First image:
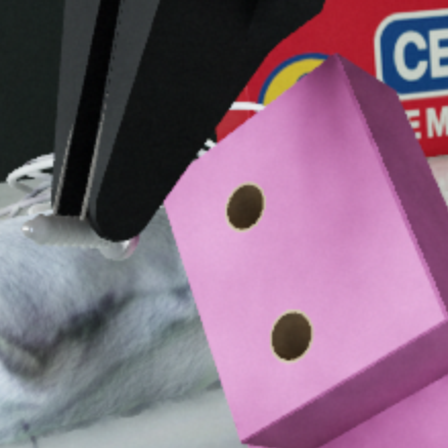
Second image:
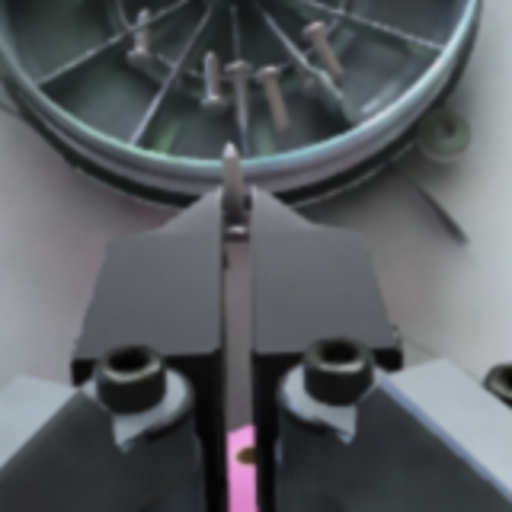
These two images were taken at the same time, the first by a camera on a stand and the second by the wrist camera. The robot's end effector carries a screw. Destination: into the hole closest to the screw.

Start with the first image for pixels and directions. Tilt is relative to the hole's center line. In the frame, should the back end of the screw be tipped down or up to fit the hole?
up
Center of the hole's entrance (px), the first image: (291,336)
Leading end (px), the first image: (126,234)
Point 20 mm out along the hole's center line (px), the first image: (197,309)
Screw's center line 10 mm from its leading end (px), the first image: (60,230)
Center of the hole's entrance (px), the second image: (257,455)
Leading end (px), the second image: (238,245)
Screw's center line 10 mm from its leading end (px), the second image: (232,178)
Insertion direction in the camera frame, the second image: [0.08, 1.00, 0.01]
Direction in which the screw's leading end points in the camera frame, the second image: [0.09, 0.98, -0.19]
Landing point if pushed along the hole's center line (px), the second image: (257,473)
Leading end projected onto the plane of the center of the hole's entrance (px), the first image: (299,292)
